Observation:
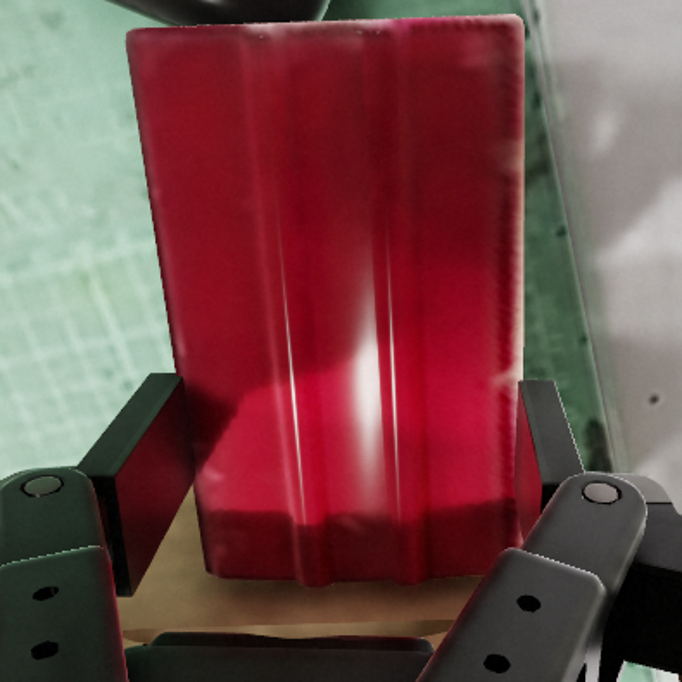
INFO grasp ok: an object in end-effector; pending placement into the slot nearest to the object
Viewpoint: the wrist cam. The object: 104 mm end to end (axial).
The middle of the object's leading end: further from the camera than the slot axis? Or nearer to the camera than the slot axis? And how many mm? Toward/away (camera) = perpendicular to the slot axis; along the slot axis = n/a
10 mm further

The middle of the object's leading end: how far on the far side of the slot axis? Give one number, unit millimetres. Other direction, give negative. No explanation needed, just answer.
10

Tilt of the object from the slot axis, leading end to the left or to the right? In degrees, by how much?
1° left

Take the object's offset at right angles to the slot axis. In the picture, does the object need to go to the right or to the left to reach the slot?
It needs to go to the left.

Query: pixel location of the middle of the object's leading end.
[363, 580]

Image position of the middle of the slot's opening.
[287, 639]

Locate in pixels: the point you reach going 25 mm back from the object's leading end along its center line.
[354, 469]

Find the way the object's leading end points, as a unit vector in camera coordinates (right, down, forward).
[0.04, 0.94, 0.35]

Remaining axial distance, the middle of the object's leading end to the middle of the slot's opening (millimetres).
2 mm

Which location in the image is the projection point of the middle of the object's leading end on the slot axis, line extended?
[286, 630]
